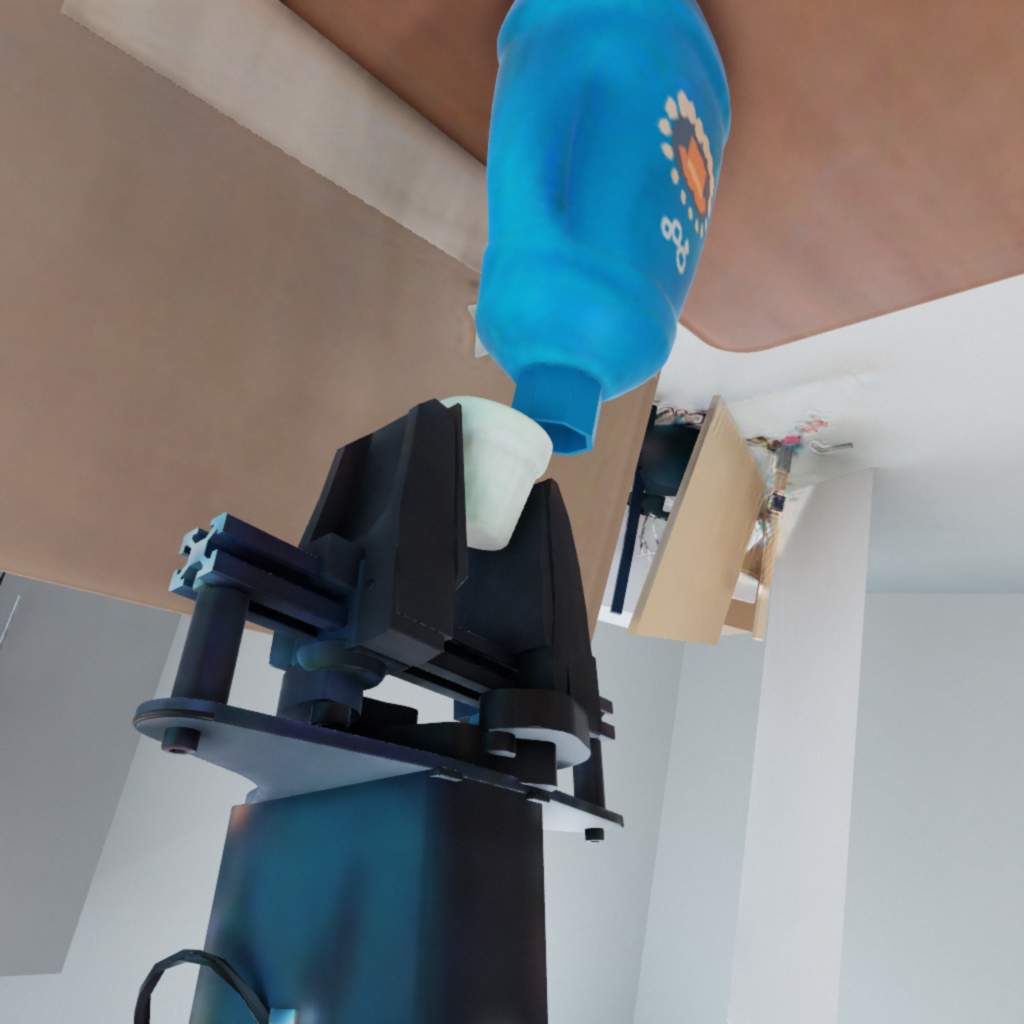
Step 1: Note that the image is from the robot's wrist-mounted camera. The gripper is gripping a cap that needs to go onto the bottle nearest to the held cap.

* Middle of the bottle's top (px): (550, 437)
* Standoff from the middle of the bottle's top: 5.7 mm

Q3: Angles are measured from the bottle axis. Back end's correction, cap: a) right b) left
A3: a

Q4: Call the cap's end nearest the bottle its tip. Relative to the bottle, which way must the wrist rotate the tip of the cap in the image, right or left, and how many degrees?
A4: Left, 6 degrees
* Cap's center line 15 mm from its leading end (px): (471, 492)
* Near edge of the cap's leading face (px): (498, 400)

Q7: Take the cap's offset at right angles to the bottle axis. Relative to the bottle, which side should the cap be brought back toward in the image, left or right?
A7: Right

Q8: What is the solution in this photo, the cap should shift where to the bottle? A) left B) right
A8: B
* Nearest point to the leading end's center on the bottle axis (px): (546, 460)
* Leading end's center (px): (494, 427)
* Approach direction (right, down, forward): [0.20, -0.94, 0.27]

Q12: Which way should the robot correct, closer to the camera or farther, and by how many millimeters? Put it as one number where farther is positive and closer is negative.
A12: +12.7 mm

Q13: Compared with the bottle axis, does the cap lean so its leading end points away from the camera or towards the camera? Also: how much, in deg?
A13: Away, 2°

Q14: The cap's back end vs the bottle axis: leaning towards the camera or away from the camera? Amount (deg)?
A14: Towards, 2°
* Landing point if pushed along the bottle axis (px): (500, 402)
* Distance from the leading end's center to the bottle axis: 17.7 mm
